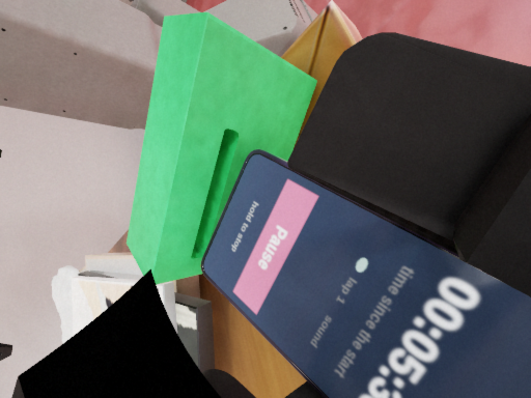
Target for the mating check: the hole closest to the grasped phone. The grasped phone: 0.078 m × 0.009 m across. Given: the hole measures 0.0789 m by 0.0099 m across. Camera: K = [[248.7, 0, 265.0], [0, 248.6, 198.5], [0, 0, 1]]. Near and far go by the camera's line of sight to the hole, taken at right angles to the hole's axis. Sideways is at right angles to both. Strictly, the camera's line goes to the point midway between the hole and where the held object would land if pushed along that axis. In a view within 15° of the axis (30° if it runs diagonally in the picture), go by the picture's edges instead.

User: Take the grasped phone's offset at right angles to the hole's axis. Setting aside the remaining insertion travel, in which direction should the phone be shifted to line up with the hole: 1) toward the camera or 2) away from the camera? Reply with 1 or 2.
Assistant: 1

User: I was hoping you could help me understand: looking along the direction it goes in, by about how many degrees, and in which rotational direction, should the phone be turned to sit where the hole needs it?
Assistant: 7.6° counterclockwise

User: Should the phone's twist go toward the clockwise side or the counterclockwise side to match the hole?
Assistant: counterclockwise

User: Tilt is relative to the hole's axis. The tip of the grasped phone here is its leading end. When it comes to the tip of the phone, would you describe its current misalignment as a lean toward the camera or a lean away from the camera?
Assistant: Toward

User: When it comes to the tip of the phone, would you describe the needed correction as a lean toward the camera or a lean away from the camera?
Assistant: Away
